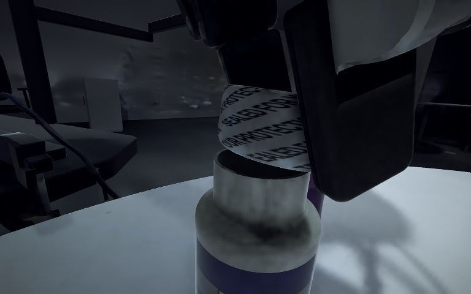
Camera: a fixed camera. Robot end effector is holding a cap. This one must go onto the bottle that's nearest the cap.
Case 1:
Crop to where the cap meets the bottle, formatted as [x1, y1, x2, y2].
[180, 24, 450, 294]
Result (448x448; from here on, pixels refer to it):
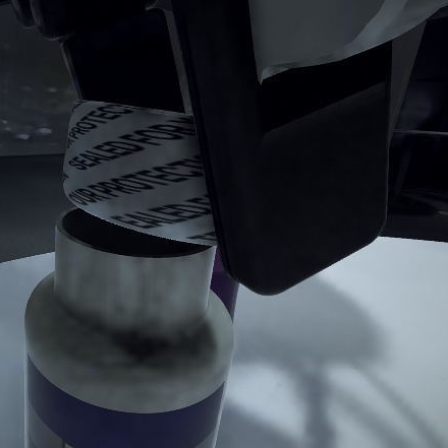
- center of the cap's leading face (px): (166, 206)
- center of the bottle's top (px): (134, 223)
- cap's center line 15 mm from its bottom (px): (184, 124)
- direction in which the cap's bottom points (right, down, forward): [-0.15, 0.95, 0.26]
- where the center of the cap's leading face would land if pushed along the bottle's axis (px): (163, 238)

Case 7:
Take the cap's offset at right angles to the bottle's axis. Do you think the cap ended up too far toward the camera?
Yes

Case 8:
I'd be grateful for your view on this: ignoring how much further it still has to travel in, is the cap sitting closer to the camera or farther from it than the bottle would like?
closer

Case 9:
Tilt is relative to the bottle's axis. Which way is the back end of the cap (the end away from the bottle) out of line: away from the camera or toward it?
Away from the camera

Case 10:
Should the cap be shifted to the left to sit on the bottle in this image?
Yes

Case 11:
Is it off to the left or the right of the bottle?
right

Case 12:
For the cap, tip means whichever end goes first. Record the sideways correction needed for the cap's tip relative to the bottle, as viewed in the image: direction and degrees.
Right, 6°

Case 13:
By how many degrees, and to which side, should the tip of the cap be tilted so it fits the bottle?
6° to the right
